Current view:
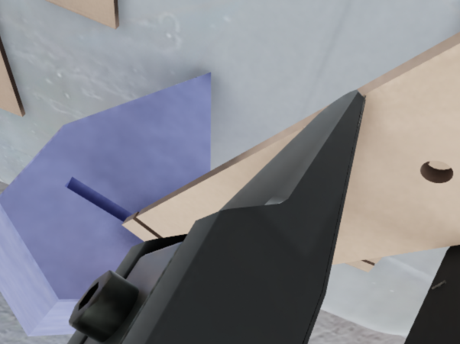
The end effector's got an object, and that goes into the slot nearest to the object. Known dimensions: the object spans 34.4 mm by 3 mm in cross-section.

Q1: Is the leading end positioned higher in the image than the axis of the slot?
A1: no
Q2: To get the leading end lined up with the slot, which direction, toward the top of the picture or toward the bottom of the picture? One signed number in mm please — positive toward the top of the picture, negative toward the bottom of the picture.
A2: 13
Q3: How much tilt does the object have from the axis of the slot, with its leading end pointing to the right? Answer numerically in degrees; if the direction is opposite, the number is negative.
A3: -4
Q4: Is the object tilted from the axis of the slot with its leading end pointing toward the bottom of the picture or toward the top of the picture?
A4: up
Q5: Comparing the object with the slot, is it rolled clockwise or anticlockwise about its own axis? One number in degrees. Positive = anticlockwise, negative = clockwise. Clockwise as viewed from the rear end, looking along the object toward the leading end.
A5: -3
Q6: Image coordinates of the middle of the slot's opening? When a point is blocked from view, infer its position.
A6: (117, 211)
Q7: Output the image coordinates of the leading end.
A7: (166, 252)
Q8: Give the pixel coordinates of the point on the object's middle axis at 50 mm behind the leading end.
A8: (252, 225)
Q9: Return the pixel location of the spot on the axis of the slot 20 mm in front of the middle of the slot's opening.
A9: (136, 187)
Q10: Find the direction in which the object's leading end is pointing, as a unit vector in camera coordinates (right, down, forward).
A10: [-0.61, 0.19, 0.77]
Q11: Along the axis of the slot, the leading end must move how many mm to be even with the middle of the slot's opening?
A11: 6 mm
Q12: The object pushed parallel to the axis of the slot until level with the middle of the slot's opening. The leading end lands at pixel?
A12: (160, 258)
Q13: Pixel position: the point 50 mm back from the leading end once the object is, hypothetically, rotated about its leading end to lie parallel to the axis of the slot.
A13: (242, 191)
